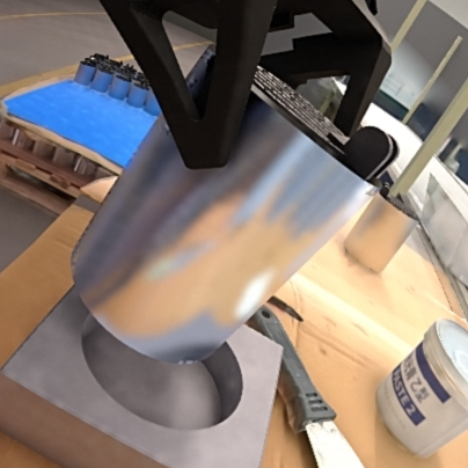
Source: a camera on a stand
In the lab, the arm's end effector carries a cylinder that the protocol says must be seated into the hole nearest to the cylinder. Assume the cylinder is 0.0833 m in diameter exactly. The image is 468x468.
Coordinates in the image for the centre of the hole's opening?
(166, 355)

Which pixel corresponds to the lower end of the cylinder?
(150, 291)

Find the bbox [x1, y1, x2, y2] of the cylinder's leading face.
[70, 229, 220, 364]

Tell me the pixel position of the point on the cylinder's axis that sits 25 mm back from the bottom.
(179, 255)

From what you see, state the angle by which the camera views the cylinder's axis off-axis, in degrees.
55

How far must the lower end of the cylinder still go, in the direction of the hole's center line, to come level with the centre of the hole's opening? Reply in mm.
18.6 mm

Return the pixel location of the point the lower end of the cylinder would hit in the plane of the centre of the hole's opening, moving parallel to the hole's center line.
(136, 317)

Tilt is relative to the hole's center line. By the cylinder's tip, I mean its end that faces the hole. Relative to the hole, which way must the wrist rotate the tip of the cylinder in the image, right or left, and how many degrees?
Right, 9 degrees

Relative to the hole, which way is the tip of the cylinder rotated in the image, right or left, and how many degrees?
Left, 9 degrees

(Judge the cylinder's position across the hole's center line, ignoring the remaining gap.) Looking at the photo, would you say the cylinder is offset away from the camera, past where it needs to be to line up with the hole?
Yes

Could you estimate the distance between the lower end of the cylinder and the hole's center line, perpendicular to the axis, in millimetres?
25.5
